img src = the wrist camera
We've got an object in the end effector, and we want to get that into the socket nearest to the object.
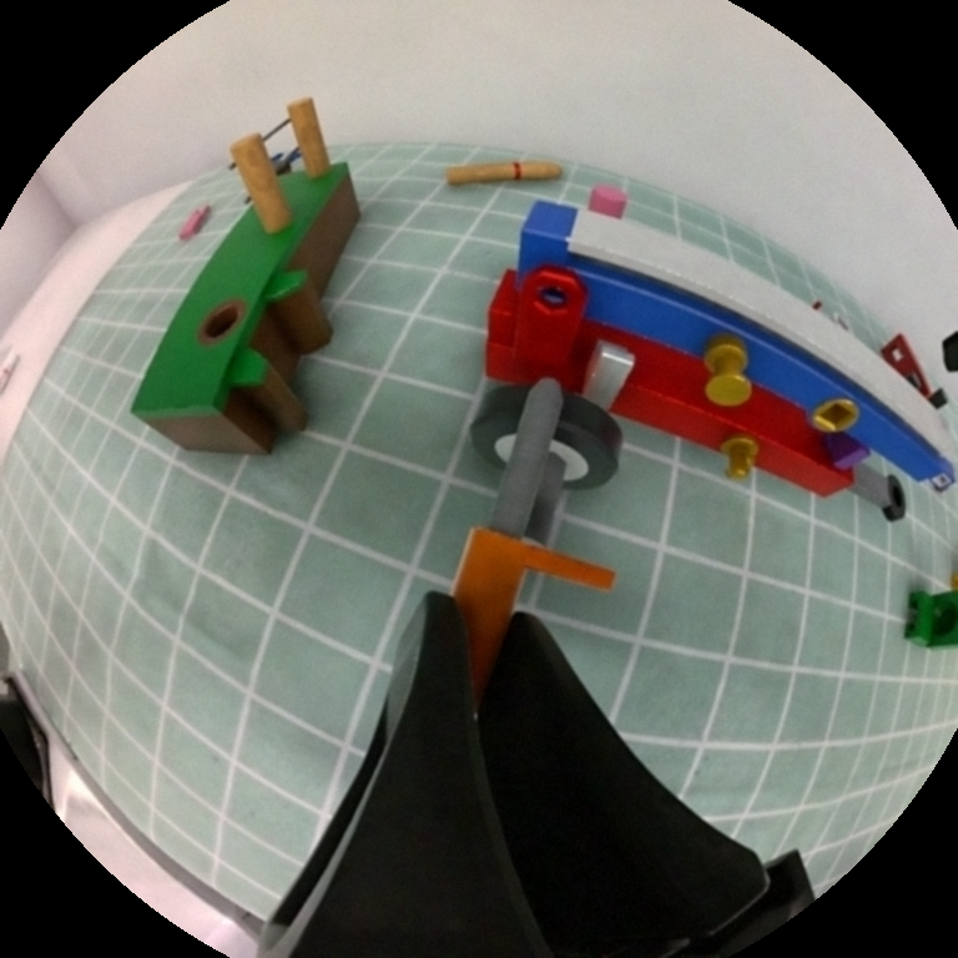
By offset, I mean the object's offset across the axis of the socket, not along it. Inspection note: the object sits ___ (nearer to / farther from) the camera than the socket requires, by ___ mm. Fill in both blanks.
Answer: Nearer to, 1.8 mm
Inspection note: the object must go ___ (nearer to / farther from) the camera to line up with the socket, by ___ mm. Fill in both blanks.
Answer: Farther from, 1.8 mm
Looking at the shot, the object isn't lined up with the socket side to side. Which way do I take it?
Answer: Left
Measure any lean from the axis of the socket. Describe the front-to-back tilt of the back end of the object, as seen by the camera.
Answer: Leaning away from the camera
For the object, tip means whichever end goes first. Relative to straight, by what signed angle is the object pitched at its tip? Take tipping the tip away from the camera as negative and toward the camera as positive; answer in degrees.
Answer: +9°
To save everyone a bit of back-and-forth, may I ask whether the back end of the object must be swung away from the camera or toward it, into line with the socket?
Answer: Toward
